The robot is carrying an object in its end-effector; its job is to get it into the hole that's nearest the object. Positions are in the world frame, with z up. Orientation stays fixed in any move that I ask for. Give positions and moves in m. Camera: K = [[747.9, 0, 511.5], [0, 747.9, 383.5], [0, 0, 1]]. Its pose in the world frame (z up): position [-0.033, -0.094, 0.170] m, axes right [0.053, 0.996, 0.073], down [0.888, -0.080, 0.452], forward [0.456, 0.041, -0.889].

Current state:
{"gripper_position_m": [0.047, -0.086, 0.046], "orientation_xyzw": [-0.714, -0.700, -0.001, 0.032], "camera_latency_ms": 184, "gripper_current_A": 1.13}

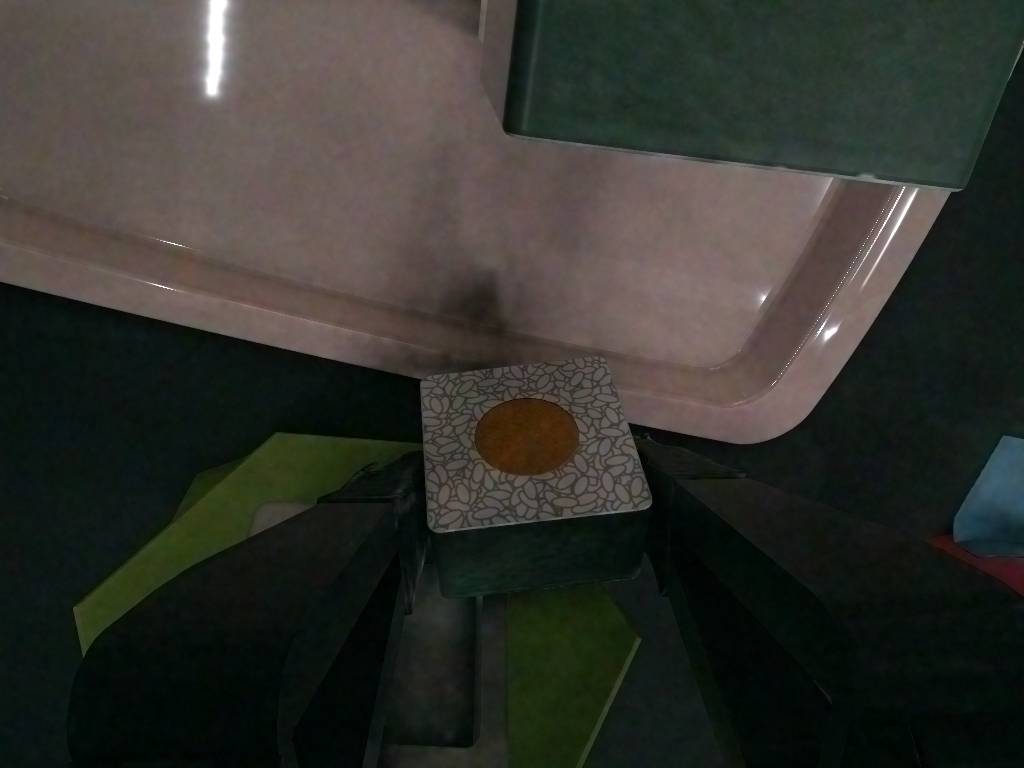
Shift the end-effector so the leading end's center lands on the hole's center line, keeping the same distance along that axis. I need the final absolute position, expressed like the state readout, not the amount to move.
[0.048, -0.115, 0.066]
